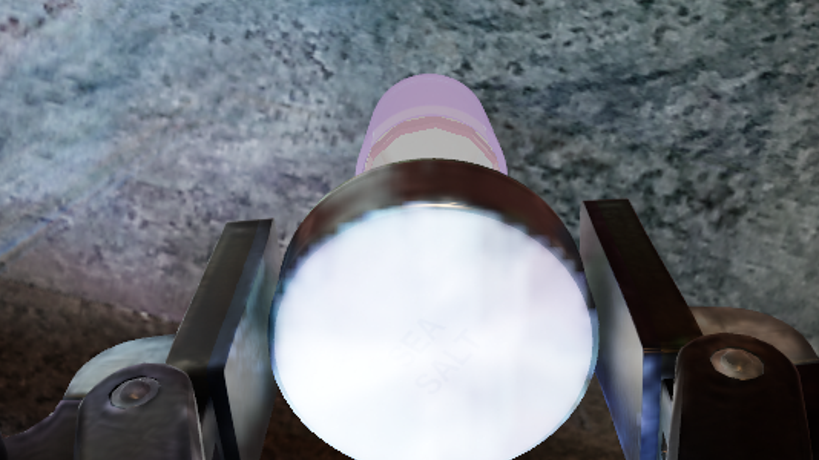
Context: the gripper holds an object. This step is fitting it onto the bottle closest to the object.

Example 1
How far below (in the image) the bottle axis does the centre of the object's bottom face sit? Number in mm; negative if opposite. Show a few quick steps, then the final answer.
Leading end at [431, 295], bottle at [431, 194]
Gap along the axis ≈ 99.6 mm
Pushed straight on, it lands at [426, 152]
Its miss has a component of 42.1 px up in the image
Scale that way ≈ 3.7 px/mm
Offset = 42.1 / 3.7 = 11.4 mm
Answer: -11.4
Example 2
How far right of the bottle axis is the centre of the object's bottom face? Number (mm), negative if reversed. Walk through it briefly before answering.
Leading end at [431, 295], bottle at [431, 194]
Gap along the axis ≈ 99.6 mm
Pushed straight on, it lands at [426, 152]
Its miss has a component of 5.6 px left
Scale that way ≈ 3.81 px/mm
Offset = 5.6 / 3.81 = 1.5 mm
Answer: -1.5
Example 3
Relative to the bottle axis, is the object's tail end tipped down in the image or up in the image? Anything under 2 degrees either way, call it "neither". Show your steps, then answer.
Leading end at [431, 295]
10 mm back along its center line: [431, 334]
If it were straight, that would be at [431, 323]
The difference has a component of 11.9 px down in the image
At about 6.77 px/mm, that's 11.9 / 6.77 = 1.8 mm
Its tail end leans asin(1.8 / 10) = 10° that way, so its leading end points up in the image
Answer: down
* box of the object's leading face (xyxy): [281, 157, 583, 415]
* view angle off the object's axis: 32 degrees
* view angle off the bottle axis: 15 degrees
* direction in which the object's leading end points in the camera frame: [0.03, -0.42, 0.91]
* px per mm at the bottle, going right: 3.8
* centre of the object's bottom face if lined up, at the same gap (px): [439, 366]
